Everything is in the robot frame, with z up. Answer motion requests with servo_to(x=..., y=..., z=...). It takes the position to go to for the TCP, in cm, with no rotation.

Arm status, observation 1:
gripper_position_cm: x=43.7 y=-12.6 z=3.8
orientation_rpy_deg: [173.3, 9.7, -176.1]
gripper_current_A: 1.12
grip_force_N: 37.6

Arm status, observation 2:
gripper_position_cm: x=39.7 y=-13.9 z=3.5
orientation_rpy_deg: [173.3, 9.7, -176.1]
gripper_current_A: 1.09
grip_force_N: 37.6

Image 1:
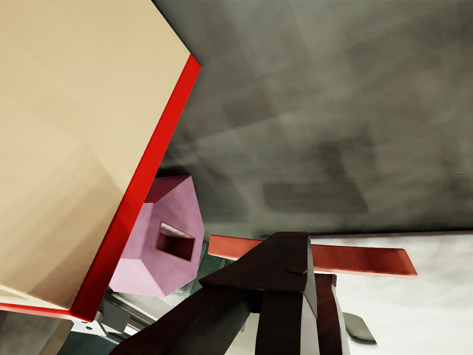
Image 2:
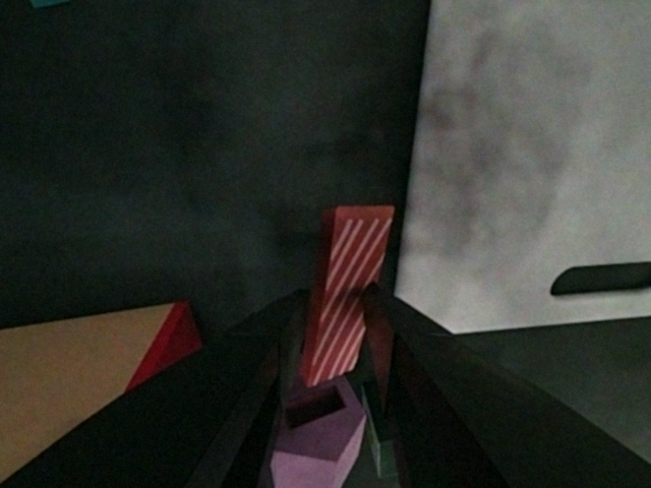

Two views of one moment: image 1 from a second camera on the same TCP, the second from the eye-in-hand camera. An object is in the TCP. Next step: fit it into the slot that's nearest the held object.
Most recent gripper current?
1.09 A
